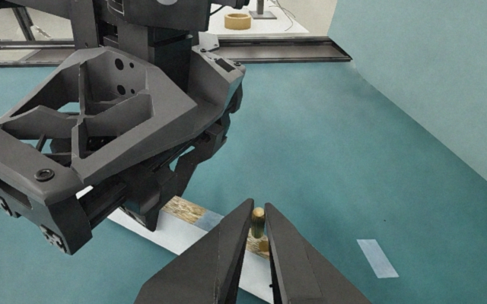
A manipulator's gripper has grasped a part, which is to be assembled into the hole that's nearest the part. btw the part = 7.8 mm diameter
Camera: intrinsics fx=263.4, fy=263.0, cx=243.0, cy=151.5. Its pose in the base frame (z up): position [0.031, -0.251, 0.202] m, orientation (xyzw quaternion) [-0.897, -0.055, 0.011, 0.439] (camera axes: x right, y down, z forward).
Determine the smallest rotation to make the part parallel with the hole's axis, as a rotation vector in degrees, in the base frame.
[-6, 1, 0]
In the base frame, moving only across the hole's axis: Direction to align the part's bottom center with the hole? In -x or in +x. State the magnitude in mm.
5 mm +x
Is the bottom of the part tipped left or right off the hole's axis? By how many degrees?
1 degree right
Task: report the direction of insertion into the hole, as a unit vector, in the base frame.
[0.00, 0.00, -1.00]
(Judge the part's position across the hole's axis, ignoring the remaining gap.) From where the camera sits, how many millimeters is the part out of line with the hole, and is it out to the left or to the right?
6 mm, to the left
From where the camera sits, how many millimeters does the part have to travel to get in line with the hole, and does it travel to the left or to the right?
6 mm, to the right
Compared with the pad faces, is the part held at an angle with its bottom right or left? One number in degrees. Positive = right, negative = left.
0
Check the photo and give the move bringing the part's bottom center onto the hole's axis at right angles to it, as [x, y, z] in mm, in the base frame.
[5.4, -1.9, 0.0]
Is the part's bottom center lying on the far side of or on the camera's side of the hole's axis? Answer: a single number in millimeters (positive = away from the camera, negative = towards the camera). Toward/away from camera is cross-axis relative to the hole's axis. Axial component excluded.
2
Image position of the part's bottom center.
(257, 234)
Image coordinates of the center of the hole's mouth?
(264, 246)
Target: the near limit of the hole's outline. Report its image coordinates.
(264, 252)
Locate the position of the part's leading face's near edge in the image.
(256, 239)
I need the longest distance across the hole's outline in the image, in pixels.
13
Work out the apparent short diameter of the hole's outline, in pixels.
11
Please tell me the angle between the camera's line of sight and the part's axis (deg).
29
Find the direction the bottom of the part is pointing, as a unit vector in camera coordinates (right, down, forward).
[0.00, 0.73, 0.69]
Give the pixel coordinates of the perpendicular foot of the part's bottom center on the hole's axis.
(266, 238)
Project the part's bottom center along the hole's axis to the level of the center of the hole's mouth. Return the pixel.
(256, 242)
